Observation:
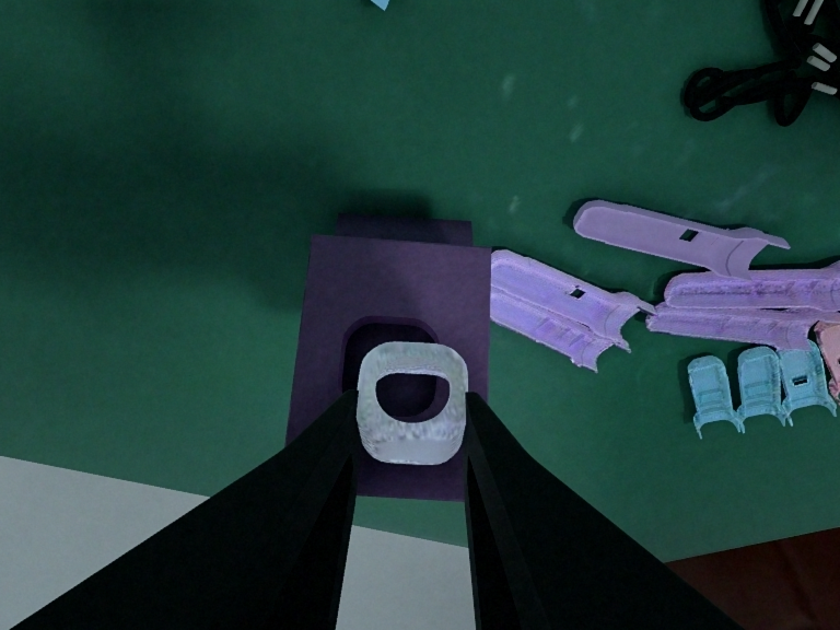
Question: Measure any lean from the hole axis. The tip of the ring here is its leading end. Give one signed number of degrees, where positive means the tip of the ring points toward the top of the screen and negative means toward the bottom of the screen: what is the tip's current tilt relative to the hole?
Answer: -21
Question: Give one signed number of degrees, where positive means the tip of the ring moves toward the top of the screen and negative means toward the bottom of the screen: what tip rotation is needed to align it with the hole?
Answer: 21
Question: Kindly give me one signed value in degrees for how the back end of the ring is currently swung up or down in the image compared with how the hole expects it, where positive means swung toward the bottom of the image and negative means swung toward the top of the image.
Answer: -21°
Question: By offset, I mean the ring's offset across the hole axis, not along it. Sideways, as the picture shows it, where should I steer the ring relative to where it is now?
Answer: Further left
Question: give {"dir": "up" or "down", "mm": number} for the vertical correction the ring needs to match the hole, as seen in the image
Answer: {"dir": "up", "mm": 14.7}
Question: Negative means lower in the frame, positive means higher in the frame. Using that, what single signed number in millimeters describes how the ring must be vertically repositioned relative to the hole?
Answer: +14.7 mm
